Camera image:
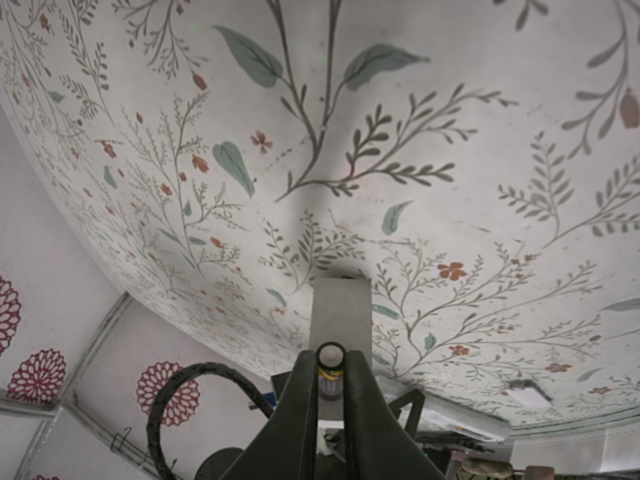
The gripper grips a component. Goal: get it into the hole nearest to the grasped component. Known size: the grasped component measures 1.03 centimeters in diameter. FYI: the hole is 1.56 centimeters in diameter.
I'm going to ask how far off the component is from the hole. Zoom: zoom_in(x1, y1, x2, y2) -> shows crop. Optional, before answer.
zoom_in(270, 330, 370, 430)
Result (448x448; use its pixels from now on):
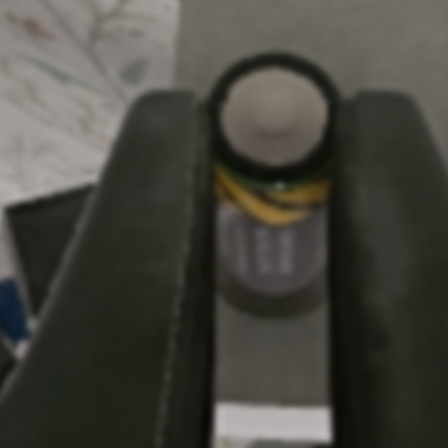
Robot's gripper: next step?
It's lined up and straight, so slide it straight in.
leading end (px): (274, 245)
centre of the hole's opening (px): (275, 248)
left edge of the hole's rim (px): (200, 249)
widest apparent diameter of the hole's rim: 150 px
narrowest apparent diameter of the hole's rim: 141 px
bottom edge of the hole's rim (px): (276, 320)
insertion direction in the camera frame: [0.03, 0.61, 0.79]
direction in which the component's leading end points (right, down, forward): [0.03, 0.62, 0.78]
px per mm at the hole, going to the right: 9.6
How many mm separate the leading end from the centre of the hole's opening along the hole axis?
Unclear from nearly end-on: roughly 6 to 22 mm. A look from the side would settle it.
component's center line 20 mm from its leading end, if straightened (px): (274, 198)
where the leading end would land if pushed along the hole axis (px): (274, 262)
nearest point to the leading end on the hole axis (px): (276, 230)
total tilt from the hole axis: 0.5°
